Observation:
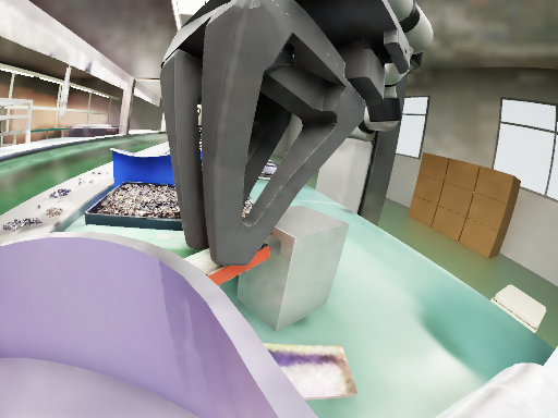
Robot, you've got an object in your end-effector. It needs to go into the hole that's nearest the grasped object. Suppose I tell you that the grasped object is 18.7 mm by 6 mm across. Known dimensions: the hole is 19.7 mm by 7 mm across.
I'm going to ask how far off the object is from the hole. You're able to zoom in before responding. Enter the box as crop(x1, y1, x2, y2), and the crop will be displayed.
crop(160, 150, 300, 290)
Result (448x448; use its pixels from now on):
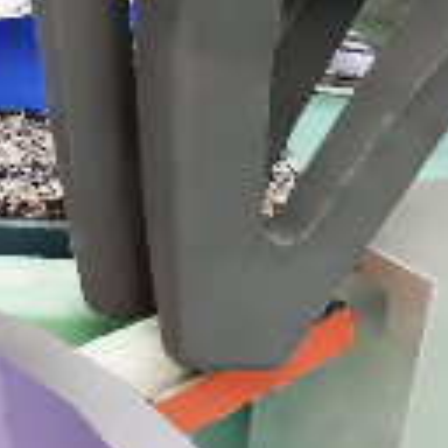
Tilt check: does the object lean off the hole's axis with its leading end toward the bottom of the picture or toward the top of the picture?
Up
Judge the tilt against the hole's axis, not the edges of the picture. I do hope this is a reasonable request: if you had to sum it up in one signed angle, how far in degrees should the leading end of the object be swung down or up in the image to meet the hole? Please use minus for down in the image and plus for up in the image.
-11°
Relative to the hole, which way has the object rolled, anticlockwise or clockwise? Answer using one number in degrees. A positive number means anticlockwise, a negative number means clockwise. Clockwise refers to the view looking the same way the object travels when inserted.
10
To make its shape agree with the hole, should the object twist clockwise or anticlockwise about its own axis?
Clockwise
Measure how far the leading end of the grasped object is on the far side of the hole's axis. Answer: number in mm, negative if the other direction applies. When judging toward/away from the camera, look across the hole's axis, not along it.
3
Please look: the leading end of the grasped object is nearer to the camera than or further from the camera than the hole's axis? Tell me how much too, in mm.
Further, 3 mm
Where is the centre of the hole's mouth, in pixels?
[335, 287]
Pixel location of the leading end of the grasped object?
[304, 306]
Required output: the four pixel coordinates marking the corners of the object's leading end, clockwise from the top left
[258, 270], [351, 302], [357, 345], [264, 309]
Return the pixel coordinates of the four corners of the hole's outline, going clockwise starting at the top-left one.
[292, 236], [391, 292], [382, 342], [287, 282]
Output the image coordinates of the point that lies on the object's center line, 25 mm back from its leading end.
[142, 382]
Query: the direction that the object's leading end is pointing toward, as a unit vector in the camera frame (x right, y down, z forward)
[0.68, -0.27, 0.68]
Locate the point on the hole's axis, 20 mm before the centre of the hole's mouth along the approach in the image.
[204, 314]
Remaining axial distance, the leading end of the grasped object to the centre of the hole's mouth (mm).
3 mm
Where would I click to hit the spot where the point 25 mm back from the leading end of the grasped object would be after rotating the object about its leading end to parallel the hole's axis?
[133, 343]
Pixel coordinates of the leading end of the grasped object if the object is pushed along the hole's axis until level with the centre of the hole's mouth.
[324, 301]
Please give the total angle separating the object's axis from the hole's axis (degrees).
11°
